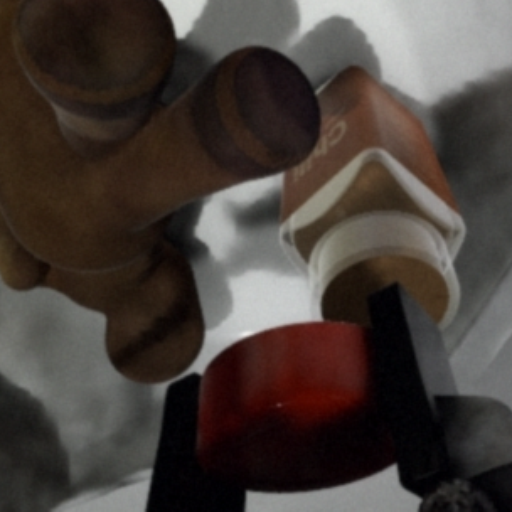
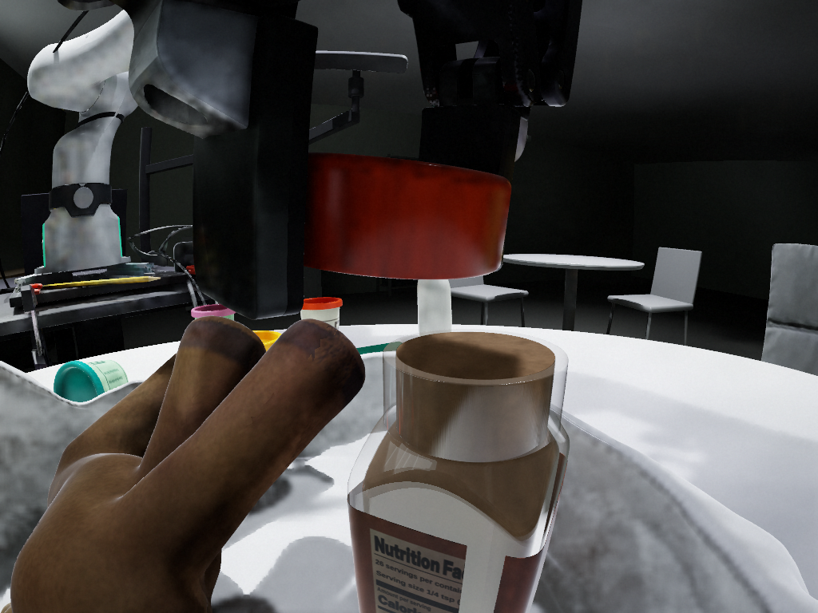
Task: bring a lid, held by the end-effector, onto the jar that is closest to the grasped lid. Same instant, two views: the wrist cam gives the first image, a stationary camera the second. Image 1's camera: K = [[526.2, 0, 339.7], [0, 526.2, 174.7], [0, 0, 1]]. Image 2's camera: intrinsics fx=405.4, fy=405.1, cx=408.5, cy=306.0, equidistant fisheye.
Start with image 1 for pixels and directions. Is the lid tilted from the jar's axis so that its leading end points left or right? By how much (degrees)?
Left, 4°
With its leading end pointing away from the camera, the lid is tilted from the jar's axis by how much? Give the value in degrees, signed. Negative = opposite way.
-10
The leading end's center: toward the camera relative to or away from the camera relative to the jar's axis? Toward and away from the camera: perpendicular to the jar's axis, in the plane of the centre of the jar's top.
Toward
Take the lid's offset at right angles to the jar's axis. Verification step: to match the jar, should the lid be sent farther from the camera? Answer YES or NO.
YES
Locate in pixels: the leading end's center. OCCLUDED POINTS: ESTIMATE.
[305, 379]
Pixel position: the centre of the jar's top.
[385, 305]
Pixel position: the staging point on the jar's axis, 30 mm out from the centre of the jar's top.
[403, 415]
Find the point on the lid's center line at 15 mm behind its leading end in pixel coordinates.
[311, 452]
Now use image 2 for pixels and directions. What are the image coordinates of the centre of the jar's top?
[476, 350]
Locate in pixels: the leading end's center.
[378, 246]
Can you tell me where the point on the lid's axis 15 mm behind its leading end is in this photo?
[387, 163]
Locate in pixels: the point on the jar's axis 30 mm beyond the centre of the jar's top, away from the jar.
[478, 199]
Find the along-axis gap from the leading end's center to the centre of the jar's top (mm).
21.0 mm
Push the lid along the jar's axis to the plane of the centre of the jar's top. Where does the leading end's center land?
[380, 358]
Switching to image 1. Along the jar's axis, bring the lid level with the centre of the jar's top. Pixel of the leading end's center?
[306, 307]
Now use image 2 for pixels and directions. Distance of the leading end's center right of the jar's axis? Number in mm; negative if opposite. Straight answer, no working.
-18.7
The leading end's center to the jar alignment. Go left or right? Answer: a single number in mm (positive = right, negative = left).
18.7
